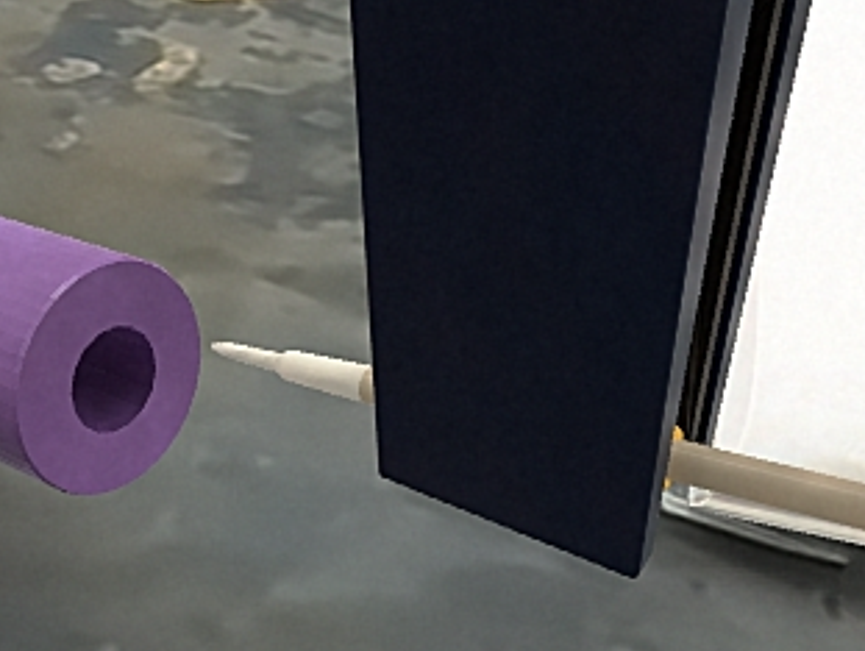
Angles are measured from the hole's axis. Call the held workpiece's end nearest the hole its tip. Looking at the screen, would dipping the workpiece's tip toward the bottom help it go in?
No
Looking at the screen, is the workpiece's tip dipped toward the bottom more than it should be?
Yes
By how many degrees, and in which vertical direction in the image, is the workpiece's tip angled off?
4° down
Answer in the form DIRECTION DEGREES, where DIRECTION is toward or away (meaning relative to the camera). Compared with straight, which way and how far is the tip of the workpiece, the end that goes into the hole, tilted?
toward 5
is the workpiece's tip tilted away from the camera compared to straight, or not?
no
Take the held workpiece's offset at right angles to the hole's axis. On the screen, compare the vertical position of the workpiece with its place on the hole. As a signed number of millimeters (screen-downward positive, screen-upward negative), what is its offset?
-7.0 mm
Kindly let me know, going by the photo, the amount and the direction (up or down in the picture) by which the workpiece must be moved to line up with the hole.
Down, 7.0 mm
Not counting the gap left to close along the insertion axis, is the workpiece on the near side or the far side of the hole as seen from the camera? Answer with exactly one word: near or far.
far
